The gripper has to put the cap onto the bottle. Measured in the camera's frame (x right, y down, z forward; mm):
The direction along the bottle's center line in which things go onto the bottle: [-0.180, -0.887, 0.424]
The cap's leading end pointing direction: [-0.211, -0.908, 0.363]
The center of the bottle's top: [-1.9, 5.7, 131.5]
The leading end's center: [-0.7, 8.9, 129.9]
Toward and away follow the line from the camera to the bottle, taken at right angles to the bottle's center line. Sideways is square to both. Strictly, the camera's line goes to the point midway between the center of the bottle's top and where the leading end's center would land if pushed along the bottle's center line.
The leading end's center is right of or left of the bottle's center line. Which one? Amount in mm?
right, 1 mm

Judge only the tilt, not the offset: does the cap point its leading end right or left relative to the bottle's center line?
left

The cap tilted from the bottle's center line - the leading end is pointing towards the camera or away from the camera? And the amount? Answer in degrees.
towards, 4°
